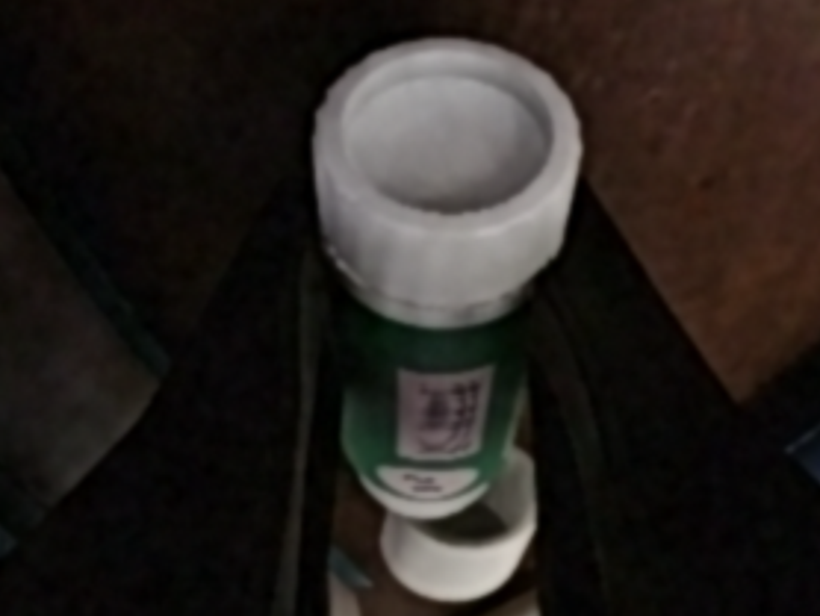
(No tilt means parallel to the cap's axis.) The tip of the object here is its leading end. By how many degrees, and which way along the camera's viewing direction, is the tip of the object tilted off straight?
10° away from the camera

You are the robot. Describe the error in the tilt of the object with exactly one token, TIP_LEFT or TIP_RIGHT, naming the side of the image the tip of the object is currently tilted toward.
TIP_RIGHT

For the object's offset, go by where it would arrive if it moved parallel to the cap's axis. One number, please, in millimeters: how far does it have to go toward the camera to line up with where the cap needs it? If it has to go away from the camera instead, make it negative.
-4.2 mm

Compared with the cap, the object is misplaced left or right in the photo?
Left

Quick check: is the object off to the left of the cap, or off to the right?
It's off to the left.
